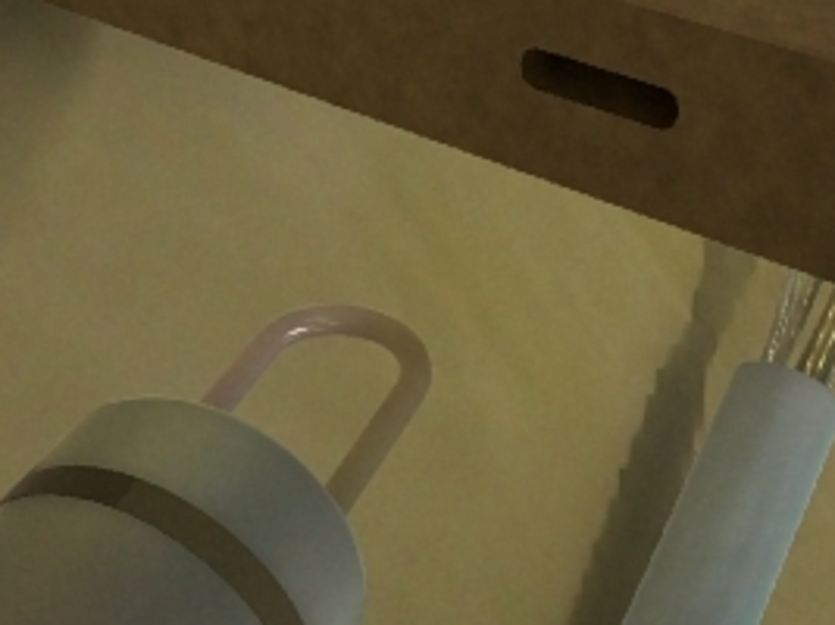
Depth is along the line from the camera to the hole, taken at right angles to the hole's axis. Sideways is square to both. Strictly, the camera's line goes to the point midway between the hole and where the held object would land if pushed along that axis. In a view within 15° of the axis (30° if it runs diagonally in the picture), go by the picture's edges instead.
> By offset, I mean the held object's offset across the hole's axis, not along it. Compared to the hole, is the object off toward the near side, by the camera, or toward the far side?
Toward the far side, 2 mm.
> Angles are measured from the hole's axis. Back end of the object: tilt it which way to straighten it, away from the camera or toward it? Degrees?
Away from the camera, 7.4°
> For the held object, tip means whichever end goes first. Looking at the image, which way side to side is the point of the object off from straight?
Left
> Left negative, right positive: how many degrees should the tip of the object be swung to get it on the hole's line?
5.3°
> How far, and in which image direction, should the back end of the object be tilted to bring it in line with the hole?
5.3° to the left
